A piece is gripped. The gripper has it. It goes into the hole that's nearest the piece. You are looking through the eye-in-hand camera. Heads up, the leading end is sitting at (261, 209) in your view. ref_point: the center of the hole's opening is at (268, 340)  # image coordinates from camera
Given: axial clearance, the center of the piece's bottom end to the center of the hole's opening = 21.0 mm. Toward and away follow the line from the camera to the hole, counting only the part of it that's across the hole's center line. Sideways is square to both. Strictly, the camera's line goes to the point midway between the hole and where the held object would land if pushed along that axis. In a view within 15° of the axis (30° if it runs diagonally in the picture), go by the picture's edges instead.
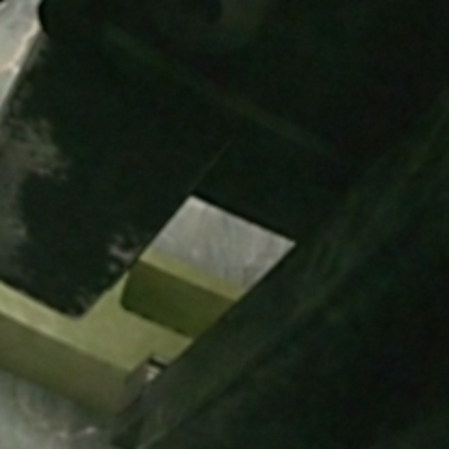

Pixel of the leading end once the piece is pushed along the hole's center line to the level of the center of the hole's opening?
(227, 243)
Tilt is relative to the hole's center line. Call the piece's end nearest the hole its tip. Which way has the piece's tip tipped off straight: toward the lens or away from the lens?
Away from the lens, by 7°.
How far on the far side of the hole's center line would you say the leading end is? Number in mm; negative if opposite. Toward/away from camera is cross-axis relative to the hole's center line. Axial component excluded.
12.9
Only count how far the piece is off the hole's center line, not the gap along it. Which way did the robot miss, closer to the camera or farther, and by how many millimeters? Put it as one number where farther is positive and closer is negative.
+12.9 mm
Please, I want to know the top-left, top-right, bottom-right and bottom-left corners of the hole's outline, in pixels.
(133, 256), (400, 359), (397, 408), (116, 307)
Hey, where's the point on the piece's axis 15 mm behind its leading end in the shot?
(286, 188)
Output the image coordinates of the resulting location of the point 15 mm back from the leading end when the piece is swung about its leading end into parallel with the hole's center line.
(288, 182)
